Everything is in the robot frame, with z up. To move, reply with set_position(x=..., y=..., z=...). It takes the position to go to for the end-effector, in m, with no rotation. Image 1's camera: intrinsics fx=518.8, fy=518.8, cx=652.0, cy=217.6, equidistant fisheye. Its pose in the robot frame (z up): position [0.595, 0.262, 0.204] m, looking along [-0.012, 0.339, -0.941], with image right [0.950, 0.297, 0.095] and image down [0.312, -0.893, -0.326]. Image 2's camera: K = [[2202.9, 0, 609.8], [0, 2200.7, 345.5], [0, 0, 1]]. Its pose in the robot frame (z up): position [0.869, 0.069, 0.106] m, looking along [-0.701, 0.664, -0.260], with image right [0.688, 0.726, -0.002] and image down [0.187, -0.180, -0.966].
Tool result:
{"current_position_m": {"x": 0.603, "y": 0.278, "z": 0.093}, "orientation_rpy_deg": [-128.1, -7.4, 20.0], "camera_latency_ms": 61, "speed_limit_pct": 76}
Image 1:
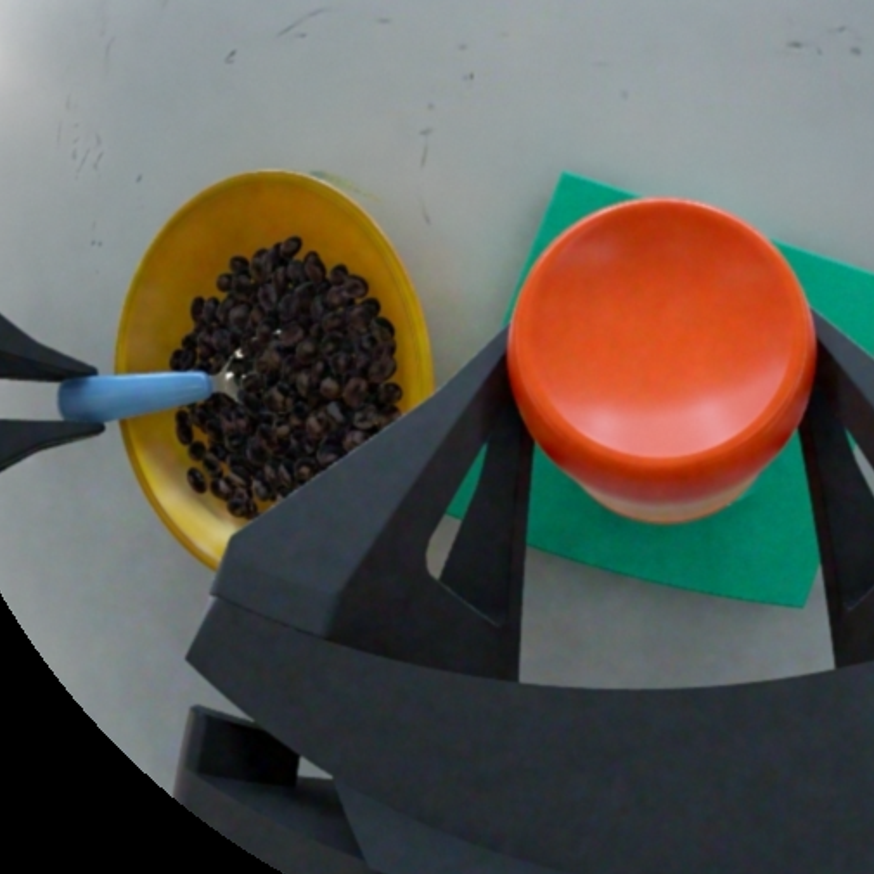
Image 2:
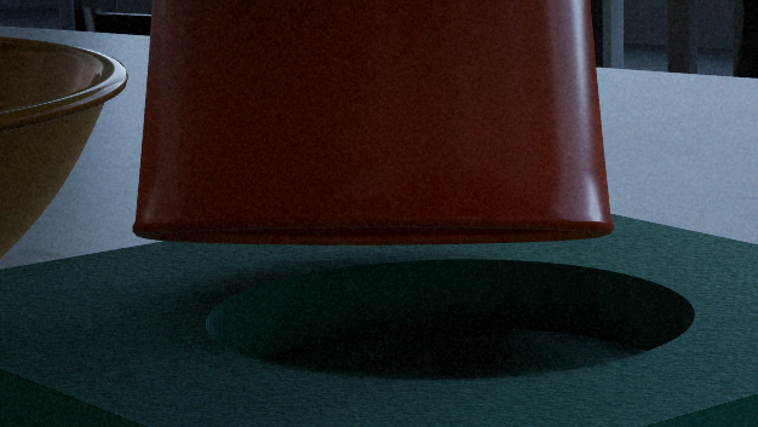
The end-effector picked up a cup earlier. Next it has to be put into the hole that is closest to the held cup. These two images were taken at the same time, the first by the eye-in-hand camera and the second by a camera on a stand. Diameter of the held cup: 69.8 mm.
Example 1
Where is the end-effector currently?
{"x": 0.603, "y": 0.278, "z": 0.093}

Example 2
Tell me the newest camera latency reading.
61 ms

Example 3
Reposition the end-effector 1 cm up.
set_position(x=0.603, y=0.278, z=0.103)
